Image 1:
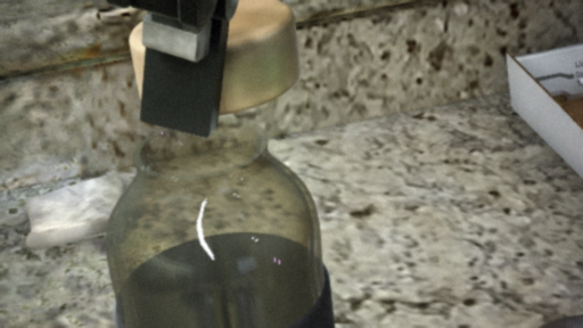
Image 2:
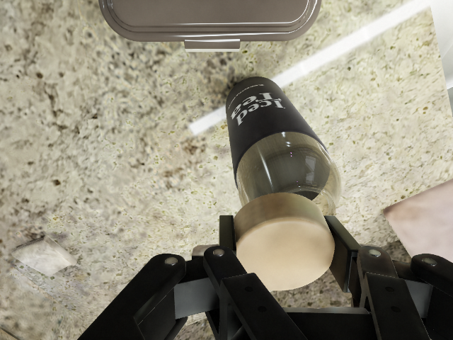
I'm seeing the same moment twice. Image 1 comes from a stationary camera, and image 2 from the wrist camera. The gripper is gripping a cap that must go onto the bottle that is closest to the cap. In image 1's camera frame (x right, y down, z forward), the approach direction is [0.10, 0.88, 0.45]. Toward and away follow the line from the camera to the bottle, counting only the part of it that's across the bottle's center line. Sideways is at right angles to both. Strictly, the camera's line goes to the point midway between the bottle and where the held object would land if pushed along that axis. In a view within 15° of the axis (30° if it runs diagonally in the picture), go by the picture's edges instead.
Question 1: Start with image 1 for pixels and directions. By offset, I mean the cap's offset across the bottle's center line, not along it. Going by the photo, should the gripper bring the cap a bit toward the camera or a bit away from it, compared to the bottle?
A bit toward the camera, 14.1 mm.

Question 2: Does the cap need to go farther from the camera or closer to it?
Closer to the camera, by 14.1 mm.
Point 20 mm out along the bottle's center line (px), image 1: [191, 85]
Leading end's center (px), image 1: [221, 86]
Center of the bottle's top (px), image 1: [200, 146]
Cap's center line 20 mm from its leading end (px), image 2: [283, 256]
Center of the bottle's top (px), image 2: [300, 217]
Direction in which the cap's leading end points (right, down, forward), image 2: [-0.02, -0.52, 0.86]
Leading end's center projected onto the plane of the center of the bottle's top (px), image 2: [272, 214]
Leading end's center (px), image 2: [276, 228]

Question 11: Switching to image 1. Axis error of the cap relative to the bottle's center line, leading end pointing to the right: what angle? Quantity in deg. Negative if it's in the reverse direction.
1

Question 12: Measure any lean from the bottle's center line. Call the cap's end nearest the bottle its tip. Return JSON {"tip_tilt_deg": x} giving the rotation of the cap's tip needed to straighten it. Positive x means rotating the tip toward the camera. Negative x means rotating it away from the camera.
{"tip_tilt_deg": -2}

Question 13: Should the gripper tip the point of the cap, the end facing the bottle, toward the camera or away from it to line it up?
Away from it

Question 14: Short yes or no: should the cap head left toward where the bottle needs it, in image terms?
Yes

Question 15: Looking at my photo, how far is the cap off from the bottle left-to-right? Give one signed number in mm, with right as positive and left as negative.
+8.9 mm
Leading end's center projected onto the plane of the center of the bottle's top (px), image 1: [226, 122]

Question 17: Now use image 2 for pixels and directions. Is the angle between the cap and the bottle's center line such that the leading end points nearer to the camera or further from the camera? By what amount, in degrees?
Nearer, 1°

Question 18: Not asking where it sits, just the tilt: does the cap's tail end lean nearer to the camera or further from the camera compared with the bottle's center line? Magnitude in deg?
Further, 1°
